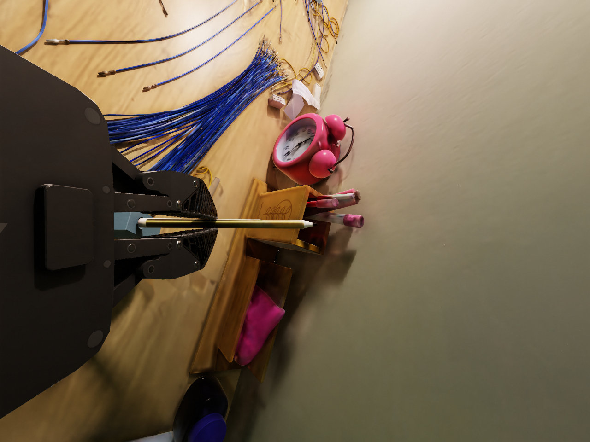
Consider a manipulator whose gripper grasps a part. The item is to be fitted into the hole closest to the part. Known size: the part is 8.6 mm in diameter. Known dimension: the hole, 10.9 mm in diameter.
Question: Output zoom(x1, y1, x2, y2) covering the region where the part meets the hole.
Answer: zoom(110, 160, 210, 260)
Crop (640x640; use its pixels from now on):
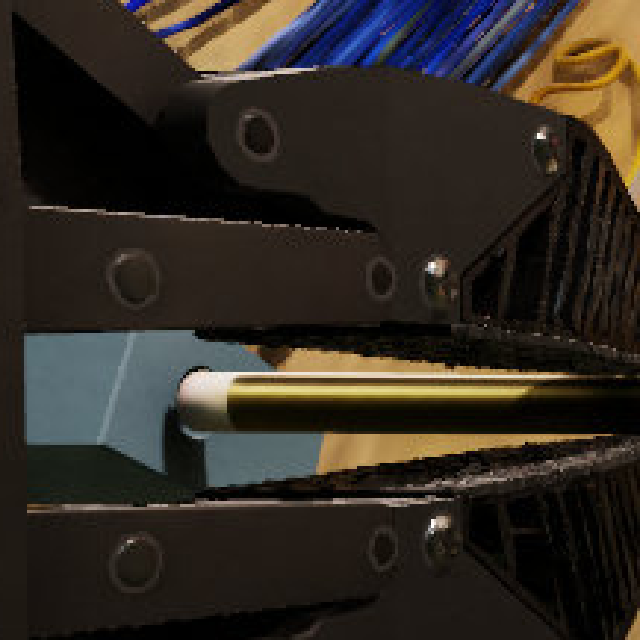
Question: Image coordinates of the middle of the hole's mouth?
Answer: (200, 402)
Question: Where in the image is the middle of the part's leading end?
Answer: (191, 401)
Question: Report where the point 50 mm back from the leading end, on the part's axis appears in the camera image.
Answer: (563, 405)
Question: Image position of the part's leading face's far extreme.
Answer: (210, 401)
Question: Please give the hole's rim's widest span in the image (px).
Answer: 74 px
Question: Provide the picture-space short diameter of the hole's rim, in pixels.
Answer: 48 px
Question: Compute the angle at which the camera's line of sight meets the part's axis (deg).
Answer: 60°
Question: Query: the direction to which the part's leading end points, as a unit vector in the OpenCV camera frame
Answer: [-0.99, -0.01, -0.12]
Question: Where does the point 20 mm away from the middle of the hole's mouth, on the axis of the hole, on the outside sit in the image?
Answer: (346, 403)
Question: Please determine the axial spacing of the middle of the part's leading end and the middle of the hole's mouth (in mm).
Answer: 2.0 mm
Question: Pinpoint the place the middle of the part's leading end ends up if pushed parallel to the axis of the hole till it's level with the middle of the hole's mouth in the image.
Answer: (176, 401)
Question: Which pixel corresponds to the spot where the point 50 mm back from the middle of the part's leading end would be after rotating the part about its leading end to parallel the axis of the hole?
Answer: (561, 405)
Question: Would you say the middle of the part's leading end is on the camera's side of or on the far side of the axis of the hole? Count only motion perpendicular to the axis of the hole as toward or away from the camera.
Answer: camera's side
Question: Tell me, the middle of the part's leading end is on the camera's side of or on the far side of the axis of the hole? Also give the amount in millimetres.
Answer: camera's side, 5.2 mm
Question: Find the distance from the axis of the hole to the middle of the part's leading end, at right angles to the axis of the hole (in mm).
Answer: 5.2 mm
